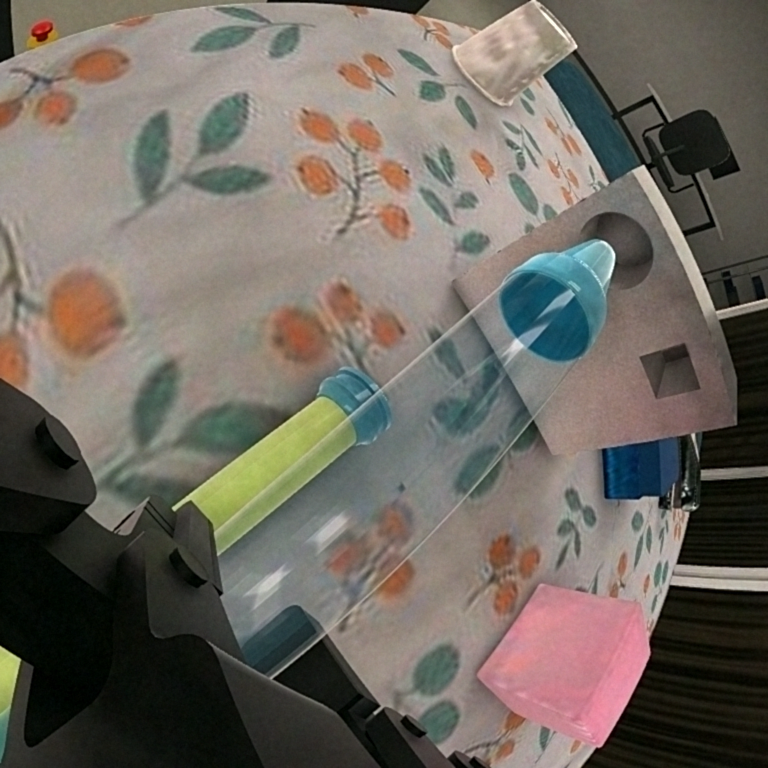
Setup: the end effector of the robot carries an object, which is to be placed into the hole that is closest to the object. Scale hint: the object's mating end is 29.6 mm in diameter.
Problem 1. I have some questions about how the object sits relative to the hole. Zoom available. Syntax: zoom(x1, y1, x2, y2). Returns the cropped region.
zoom(410, 140, 730, 460)
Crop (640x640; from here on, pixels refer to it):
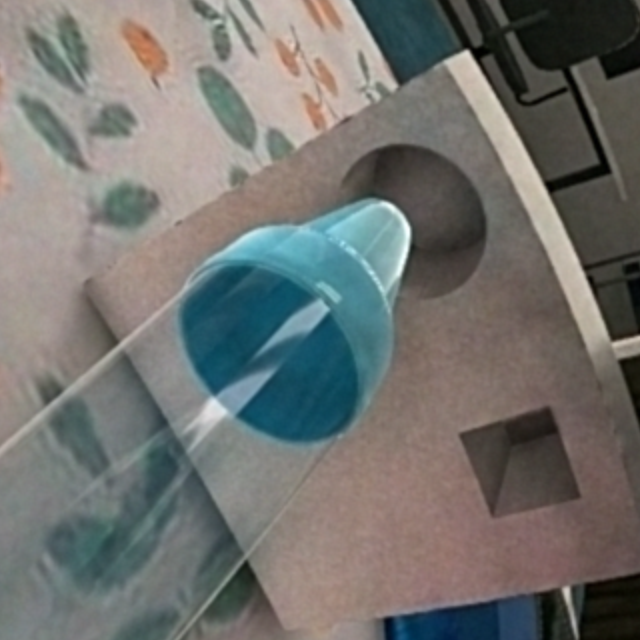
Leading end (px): (380, 229)
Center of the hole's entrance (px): (409, 223)
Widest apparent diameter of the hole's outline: 163 px
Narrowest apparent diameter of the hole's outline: 143 px
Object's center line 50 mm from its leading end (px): (251, 374)
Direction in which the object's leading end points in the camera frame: [0.71, -0.61, 0.36]
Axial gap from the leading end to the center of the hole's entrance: 13 mm
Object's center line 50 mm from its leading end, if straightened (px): (289, 331)
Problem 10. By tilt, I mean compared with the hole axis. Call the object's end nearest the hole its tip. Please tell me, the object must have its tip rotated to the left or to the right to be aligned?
To the left.
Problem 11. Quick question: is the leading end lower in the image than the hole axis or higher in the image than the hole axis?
Higher
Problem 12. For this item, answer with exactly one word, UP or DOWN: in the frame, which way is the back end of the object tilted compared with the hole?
DOWN
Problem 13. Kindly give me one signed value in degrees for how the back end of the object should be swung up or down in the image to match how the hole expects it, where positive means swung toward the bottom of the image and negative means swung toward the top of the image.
-11°
